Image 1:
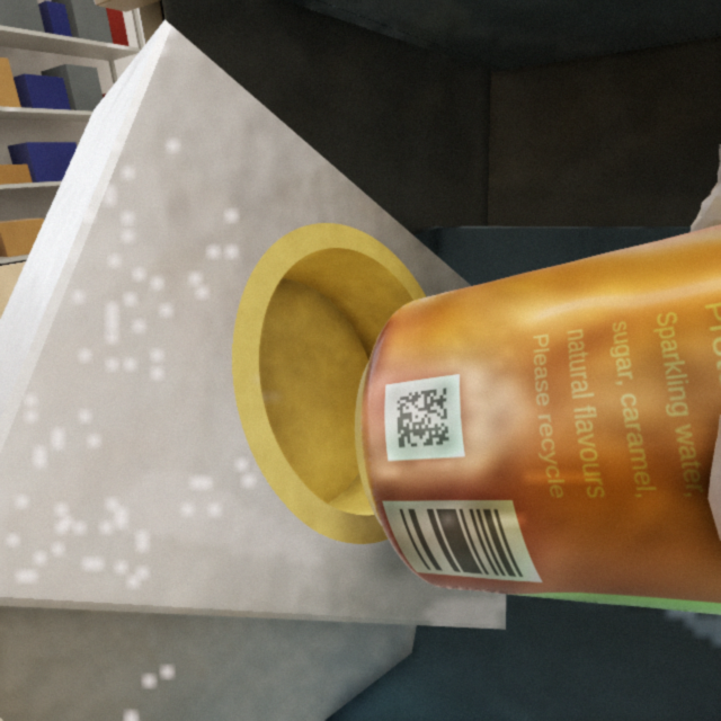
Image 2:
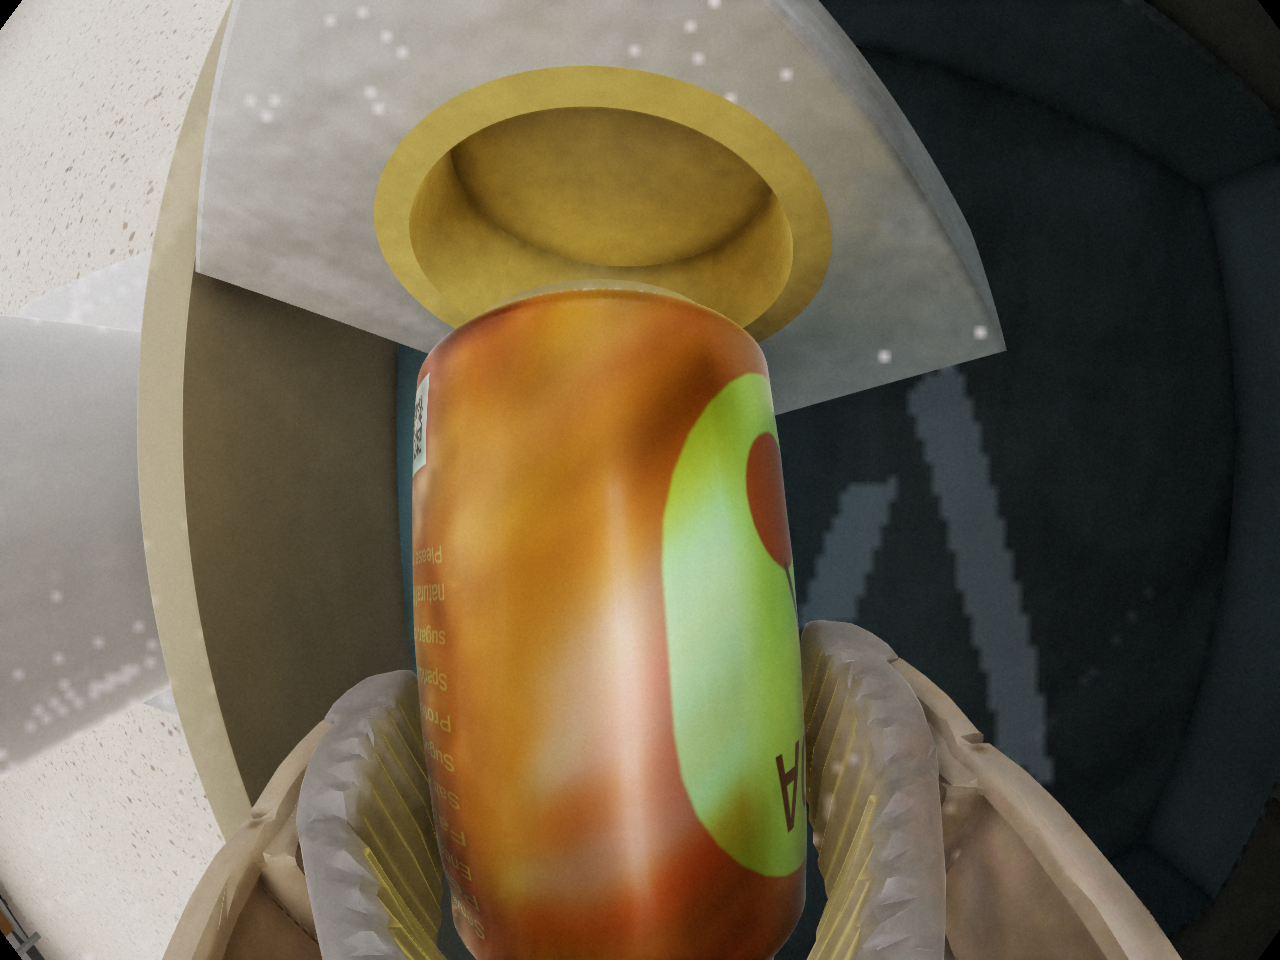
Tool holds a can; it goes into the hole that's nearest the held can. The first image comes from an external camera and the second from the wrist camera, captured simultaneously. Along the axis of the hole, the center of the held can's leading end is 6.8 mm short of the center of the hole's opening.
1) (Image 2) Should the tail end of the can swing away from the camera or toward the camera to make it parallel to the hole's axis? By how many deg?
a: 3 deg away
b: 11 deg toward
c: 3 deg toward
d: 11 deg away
c

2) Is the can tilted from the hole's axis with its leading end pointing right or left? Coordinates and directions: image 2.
left

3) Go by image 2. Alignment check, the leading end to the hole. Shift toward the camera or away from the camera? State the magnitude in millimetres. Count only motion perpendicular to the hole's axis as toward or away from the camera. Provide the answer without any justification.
toward, 17.3 mm

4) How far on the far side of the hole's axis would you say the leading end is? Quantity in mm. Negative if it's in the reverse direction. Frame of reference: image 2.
17.3

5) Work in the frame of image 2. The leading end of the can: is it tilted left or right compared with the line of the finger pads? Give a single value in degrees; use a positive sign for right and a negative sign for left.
0
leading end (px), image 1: (409, 439)
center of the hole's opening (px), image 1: (368, 376)
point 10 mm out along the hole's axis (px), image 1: (399, 370)
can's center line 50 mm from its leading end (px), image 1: (637, 421)
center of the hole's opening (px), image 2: (597, 264)
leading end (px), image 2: (591, 346)
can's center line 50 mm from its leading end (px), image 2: (605, 609)
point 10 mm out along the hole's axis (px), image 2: (591, 310)
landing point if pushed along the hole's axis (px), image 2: (594, 317)
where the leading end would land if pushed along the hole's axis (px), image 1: (388, 441)

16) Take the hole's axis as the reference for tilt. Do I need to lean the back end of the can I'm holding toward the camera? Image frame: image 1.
Yes.

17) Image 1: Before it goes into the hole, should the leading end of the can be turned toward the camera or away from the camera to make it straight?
away
